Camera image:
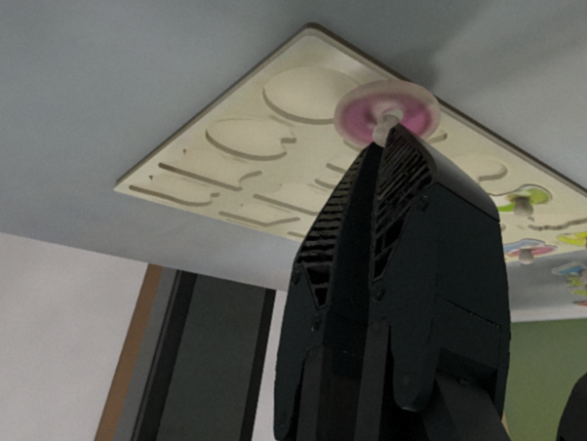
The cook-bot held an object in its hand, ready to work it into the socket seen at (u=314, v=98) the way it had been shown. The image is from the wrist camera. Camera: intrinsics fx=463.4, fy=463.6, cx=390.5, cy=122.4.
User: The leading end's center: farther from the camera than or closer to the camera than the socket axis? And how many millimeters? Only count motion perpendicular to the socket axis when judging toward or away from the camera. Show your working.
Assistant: Leading end at [385, 115], socket at [314, 98]
Gap along the axis ≈ 7.8 mm
Pushed straight in, it lands at [386, 98]
Its miss has a component of 8.2 px closer to the camera
Scale that way ≈ 1.33 px/mm
Offset = 8.2 / 1.33 = 6.2 mm
So: 6.2 mm closer
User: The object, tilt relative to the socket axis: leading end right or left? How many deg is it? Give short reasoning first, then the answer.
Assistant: Leading end at [385, 115]
10 mm back along its center line: [383, 135]
If it were straight, that would be at [384, 137]
The difference has a component of 0.7 px left
At about 2.59 px/mm, that's 0.7 / 2.59 = 0.3 mm
Its back end leans asin(0.3 / 10) = 2° that way, so its leading end points right
So: 2 degrees right
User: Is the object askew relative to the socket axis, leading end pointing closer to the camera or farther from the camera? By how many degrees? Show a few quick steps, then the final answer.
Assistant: If it were straight, the object would be seen about 59° from end-on
It's seen about 52° from end-on
Its back end leans 59 - 52 = 7° closer to the camera, so its leading end points farther from the camera
So: 7 degrees farther
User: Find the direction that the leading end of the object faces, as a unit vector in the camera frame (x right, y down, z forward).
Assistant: [0.06, -0.80, 0.60]
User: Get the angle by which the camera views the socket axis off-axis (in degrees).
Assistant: 58
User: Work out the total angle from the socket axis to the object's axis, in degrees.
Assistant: 7
